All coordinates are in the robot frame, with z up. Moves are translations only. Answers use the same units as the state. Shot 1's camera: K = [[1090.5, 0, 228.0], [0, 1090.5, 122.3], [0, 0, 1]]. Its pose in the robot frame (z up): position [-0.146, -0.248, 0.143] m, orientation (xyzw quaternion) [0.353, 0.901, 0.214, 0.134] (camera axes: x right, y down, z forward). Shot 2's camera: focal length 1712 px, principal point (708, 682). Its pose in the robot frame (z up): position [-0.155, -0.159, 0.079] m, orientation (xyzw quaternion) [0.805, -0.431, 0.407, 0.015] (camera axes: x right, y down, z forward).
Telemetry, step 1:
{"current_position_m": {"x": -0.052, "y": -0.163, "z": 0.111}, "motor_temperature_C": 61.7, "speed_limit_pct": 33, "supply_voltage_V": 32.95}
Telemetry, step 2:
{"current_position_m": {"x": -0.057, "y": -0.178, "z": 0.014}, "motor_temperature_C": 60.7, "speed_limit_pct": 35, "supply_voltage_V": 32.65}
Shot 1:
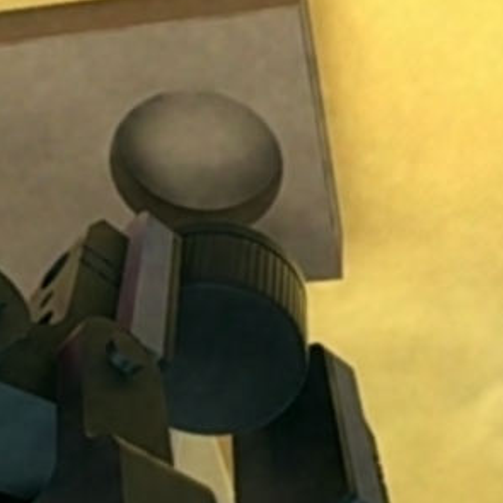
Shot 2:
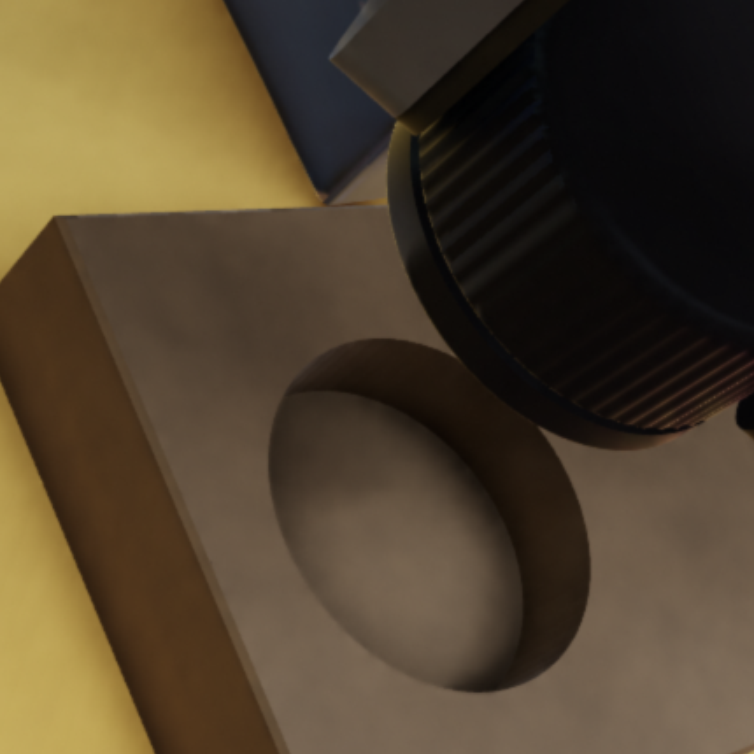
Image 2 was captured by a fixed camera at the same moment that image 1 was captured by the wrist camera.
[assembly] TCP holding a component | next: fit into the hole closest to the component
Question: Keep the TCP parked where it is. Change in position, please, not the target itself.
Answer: {"x": 0.000, "y": 0.000, "z": 0.000}
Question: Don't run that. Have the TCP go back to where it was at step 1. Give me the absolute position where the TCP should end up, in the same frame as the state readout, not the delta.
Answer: {"x": -0.052, "y": -0.163, "z": 0.111}
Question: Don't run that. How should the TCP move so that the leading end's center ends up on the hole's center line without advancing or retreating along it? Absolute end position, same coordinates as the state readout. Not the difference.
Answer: {"x": -0.058, "y": -0.188, "z": 0.014}
